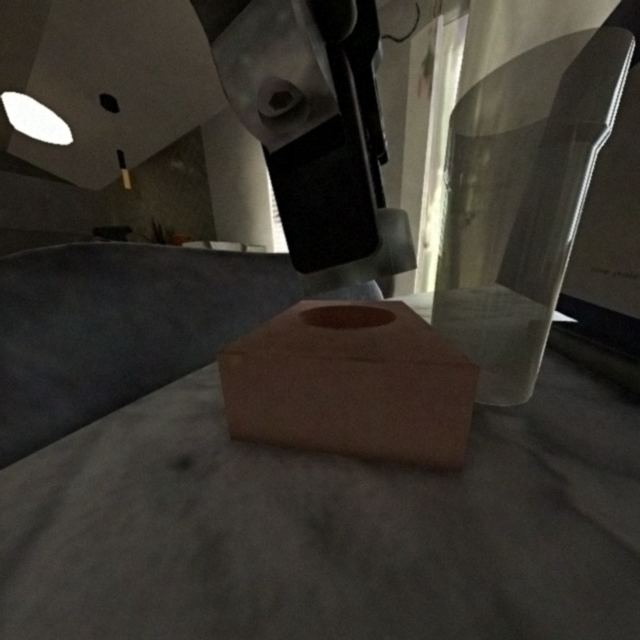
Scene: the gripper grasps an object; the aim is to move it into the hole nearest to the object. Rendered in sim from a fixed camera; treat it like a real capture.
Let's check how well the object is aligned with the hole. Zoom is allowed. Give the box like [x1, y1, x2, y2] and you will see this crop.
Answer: [230, 160, 500, 430]
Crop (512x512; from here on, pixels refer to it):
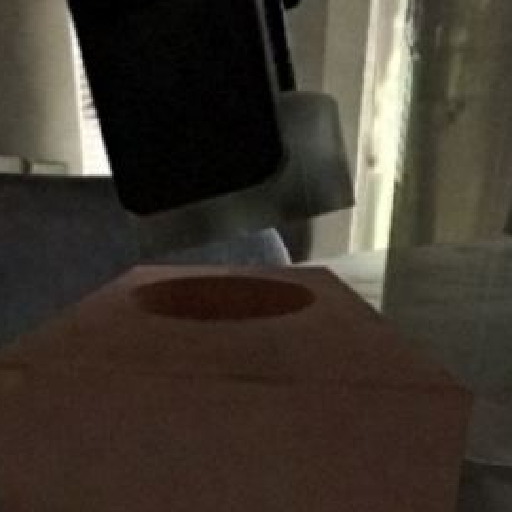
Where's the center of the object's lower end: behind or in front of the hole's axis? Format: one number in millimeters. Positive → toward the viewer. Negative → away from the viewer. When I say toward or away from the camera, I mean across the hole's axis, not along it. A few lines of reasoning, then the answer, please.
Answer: Bottom at (242, 233), hole at (218, 292)
Gap along the axis ≈ 12.3 mm
Pushed straight in, it lands at (241, 301)
Its miss has a component of 8.3 px toward the viewer
Scale that way ≈ 1.23 px/mm
Offset = 8.3 / 1.23 = 6.7 mm
Answer: 6.7
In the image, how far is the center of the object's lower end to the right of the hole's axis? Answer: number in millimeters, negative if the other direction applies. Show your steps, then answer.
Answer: Bottom at (242, 233), hole at (218, 292)
Gap along the axis ≈ 12.3 mm
Pushed straight in, it lands at (241, 301)
Its miss has a component of 23.0 px to the right
Scale that way ≈ 5.23 px/mm
Offset = 23.0 / 5.23 = 4.4 mm
Answer: 4.4
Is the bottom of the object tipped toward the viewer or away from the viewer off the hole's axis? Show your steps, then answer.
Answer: If it were straight, the object would be seen about 85° from end-on
It's seen about 89° from end-on
Its rear end leans 89 - 85 = 4° away from the viewer, so its bottom points toward the viewer
Answer: Toward
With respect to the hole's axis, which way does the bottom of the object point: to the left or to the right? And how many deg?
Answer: Right, 13 deg
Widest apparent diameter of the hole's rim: 190 px
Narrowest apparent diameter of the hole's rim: 45 px
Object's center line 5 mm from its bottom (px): (236, 205)
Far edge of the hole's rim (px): (220, 275)
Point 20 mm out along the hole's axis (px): (218, 190)
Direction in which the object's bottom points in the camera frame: [0.24, 0.96, 0.14]
